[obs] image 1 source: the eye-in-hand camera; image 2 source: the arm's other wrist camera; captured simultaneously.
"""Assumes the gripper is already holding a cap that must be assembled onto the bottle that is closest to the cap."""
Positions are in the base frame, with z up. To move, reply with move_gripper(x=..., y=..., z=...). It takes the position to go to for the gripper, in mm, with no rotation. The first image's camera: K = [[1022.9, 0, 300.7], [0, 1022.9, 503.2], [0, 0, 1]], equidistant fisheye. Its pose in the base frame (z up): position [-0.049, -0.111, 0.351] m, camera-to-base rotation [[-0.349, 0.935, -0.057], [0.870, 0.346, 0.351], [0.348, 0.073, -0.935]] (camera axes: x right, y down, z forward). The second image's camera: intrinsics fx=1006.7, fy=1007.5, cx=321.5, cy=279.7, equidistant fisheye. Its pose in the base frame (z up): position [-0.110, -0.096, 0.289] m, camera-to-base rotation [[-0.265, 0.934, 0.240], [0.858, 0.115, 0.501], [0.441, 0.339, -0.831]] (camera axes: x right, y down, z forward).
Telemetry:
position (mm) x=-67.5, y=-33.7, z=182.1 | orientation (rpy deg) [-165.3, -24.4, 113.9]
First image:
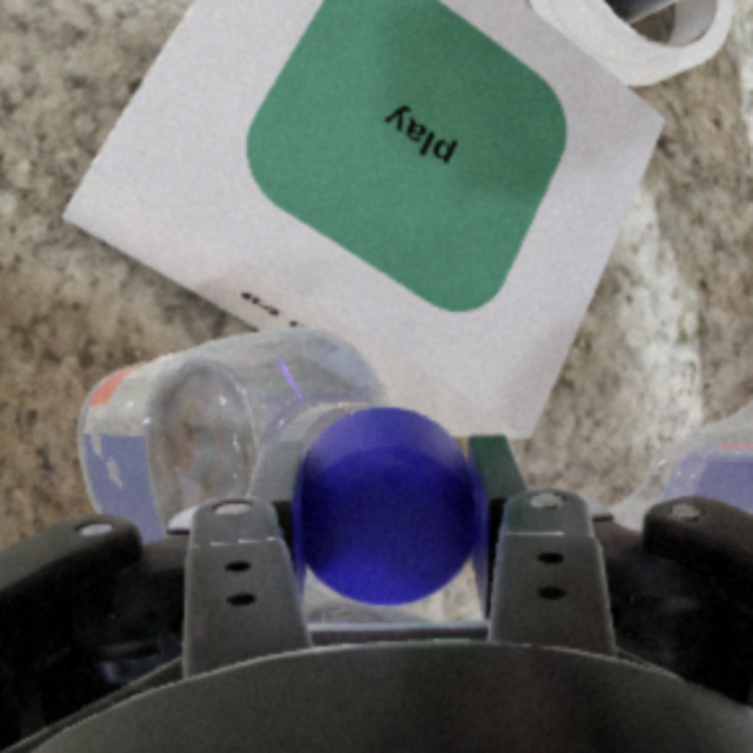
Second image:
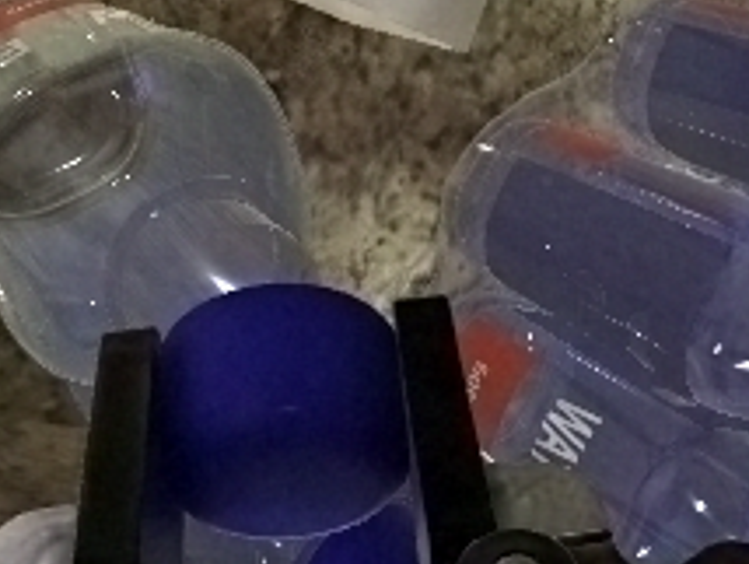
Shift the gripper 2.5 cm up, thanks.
move_gripper(x=-67.5, y=-33.7, z=207.1)

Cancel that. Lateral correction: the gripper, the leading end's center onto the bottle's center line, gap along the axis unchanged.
move_gripper(x=-69.3, y=-34.9, z=182.1)
